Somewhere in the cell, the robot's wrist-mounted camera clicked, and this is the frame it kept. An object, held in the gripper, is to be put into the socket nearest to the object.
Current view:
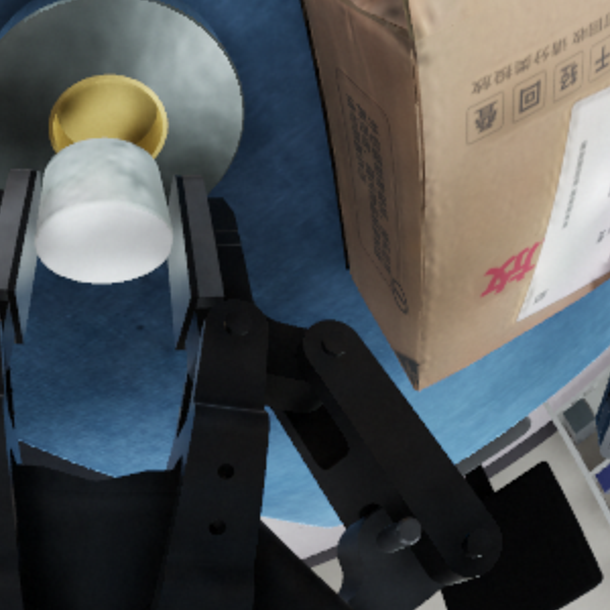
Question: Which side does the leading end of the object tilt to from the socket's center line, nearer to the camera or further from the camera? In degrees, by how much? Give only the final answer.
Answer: nearer, 13 degrees
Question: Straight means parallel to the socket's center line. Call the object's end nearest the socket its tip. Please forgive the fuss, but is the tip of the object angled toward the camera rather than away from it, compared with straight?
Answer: Yes
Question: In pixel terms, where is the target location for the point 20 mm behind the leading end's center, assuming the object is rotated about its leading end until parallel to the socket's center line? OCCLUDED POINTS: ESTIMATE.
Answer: x=103, y=225
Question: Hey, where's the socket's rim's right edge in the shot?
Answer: x=162, y=126
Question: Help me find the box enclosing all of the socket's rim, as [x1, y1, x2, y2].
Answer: [53, 79, 162, 174]
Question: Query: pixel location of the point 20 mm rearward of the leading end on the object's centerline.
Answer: x=104, y=237
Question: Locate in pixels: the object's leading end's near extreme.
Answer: x=99, y=136
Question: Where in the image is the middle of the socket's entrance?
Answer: x=108, y=129
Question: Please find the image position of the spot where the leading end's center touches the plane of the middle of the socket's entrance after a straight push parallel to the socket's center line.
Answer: x=100, y=129
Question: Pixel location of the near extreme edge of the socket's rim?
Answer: x=106, y=79
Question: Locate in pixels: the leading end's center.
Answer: x=101, y=178
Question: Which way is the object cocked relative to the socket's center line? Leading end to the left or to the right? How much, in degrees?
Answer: 0 degrees
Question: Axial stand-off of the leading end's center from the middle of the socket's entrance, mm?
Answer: 27 mm
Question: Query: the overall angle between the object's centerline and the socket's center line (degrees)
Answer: 13 degrees
